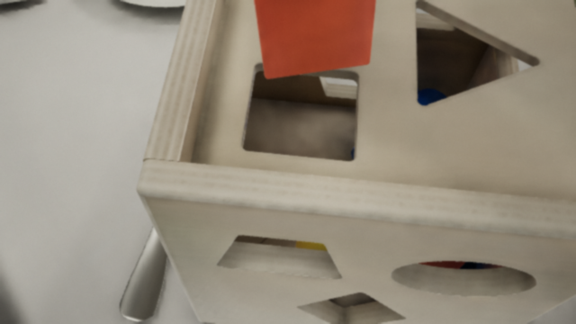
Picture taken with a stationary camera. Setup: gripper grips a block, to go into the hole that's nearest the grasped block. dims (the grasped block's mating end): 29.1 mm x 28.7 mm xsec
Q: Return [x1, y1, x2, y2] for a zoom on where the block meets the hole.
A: [140, 0, 410, 270]
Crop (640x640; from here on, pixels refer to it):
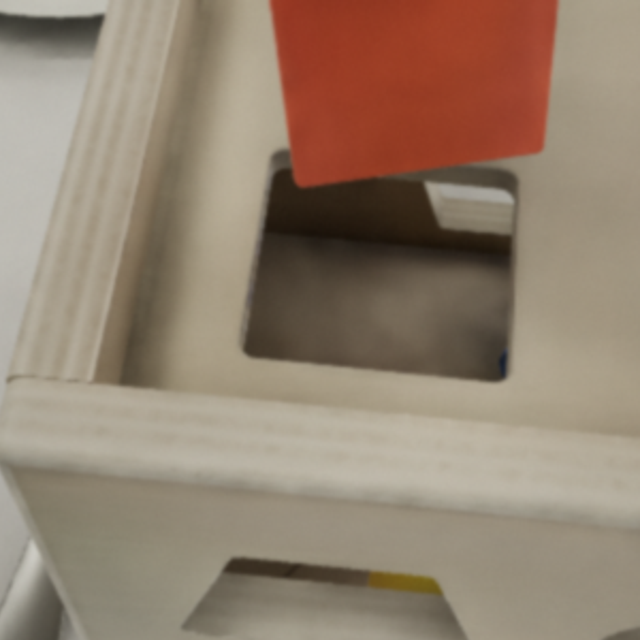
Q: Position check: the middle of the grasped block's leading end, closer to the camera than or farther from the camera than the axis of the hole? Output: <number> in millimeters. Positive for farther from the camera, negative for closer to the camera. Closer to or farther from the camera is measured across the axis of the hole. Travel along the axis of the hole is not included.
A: 7
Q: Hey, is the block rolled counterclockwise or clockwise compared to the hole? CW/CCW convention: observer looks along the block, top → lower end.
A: counterclockwise
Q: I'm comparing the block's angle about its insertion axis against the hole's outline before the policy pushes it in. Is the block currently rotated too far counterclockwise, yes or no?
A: Yes.
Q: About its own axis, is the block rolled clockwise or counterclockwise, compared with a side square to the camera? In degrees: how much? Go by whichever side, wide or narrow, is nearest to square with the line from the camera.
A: 8° counterclockwise
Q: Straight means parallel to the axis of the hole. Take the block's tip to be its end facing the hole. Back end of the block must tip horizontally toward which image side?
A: Right
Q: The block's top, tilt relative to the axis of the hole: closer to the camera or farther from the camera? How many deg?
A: 4° farther
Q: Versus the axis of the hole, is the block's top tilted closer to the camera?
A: no
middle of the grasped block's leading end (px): [402, 88]
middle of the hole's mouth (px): [385, 259]
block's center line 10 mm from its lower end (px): [399, 22]
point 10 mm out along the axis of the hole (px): [389, 213]
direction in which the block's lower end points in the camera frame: [0.06, 0.56, 0.83]
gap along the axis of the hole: 25 mm
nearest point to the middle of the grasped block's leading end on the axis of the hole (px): [396, 135]
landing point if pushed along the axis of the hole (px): [390, 215]
